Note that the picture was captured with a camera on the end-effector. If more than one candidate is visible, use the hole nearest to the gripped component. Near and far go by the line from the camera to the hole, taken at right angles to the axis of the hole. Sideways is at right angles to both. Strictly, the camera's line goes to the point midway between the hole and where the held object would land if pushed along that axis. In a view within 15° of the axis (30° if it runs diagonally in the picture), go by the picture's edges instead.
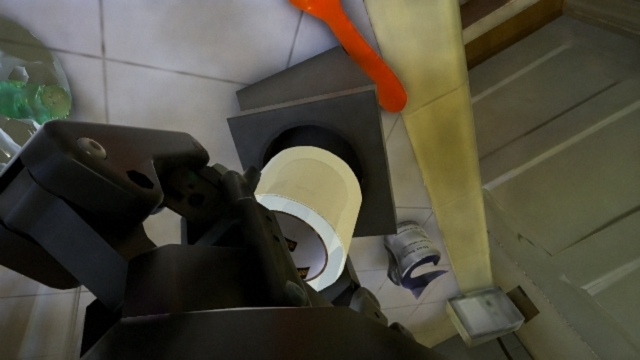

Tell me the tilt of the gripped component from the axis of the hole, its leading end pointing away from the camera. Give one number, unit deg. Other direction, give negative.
-8
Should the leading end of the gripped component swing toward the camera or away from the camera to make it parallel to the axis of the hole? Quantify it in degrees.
Away, 8 degrees
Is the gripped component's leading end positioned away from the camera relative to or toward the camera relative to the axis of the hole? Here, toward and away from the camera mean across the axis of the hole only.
Away
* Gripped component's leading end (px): [311, 191]
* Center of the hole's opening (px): [311, 175]
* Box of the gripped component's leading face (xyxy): [263, 145, 361, 231]
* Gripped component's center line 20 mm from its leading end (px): [300, 212]
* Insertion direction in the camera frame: [0.20, -0.40, 0.90]
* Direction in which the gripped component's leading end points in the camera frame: [0.25, -0.51, 0.82]
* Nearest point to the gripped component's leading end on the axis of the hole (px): [308, 180]
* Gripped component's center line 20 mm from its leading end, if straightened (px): [302, 208]
